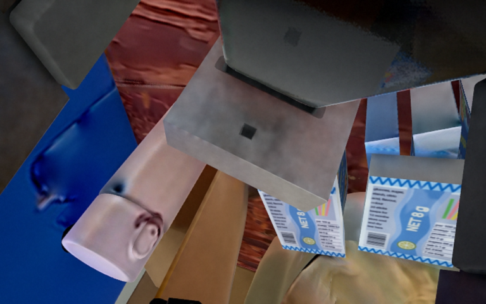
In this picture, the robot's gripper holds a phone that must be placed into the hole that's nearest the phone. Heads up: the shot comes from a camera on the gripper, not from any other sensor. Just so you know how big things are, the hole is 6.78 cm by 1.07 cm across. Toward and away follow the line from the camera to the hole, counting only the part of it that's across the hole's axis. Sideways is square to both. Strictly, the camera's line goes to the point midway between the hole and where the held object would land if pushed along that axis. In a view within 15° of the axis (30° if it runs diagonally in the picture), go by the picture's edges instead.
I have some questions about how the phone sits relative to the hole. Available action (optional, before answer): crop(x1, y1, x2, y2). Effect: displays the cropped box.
crop(170, 0, 400, 230)
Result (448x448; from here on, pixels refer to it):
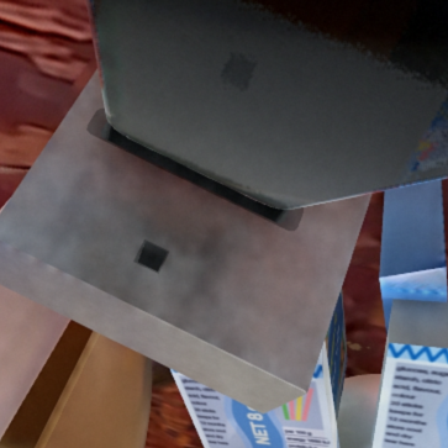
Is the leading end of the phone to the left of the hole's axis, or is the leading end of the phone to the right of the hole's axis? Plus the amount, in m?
right, 0.0001 m
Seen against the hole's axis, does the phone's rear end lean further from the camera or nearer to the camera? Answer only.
nearer
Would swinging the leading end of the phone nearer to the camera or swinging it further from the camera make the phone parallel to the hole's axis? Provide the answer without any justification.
nearer
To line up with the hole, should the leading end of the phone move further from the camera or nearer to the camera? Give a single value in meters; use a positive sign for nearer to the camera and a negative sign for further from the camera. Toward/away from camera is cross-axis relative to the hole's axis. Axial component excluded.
0.0000
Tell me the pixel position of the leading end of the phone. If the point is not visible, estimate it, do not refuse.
[200, 159]
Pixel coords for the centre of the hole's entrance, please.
[196, 168]
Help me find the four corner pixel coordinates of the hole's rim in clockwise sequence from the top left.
[112, 113], [292, 201], [282, 225], [98, 135]
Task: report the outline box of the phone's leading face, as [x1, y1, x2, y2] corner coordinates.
[119, 110, 280, 207]
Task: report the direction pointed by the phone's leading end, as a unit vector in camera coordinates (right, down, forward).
[-0.06, -0.05, 1.00]
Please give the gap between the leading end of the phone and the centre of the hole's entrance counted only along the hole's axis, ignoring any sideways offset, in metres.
0.0053 m
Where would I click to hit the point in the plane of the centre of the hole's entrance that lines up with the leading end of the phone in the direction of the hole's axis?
[196, 169]
